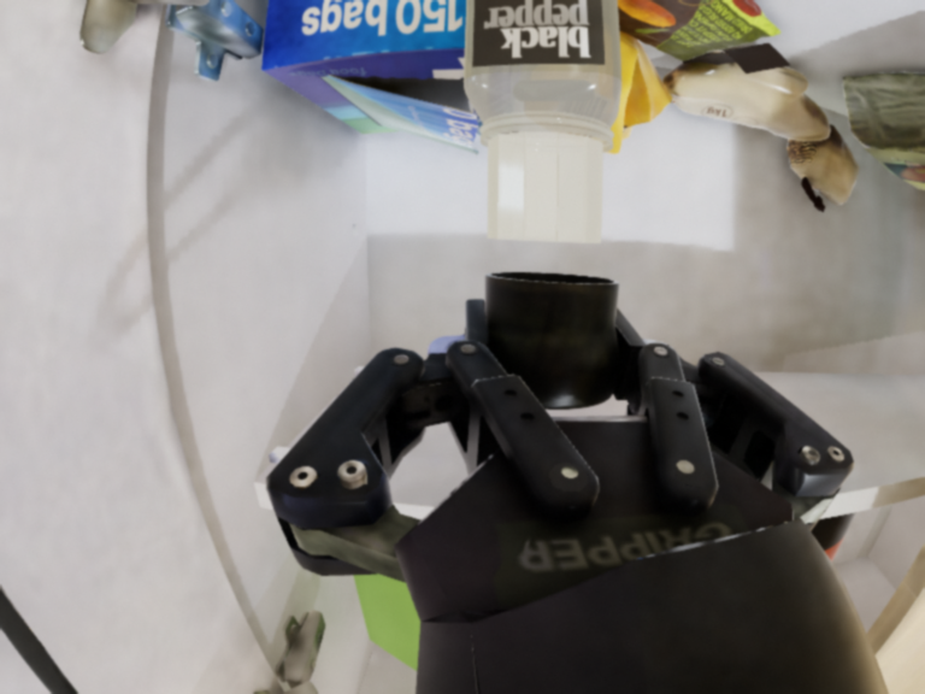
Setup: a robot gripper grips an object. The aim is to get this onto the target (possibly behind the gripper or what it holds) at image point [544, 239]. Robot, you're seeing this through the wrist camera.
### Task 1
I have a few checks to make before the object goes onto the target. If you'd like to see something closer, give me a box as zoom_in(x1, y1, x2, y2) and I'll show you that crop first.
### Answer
zoom_in(460, 170, 710, 420)
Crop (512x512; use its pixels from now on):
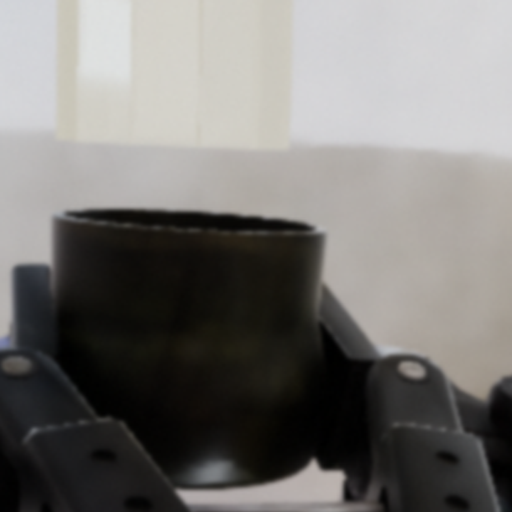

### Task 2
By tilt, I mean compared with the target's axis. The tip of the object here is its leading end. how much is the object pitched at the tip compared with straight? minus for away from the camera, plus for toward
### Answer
-2°

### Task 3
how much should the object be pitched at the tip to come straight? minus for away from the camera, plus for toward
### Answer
+2°

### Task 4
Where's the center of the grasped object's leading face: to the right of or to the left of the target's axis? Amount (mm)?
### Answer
Right, 3.3 mm

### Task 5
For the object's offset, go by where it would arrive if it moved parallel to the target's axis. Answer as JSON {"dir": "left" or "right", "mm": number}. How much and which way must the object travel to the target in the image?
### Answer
{"dir": "left", "mm": 3.3}
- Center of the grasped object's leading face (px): (190, 218)
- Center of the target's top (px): (173, 142)
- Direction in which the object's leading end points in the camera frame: [0.01, -0.97, -0.24]
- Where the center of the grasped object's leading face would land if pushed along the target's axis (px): (192, 145)
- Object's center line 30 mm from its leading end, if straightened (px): (180, 387)
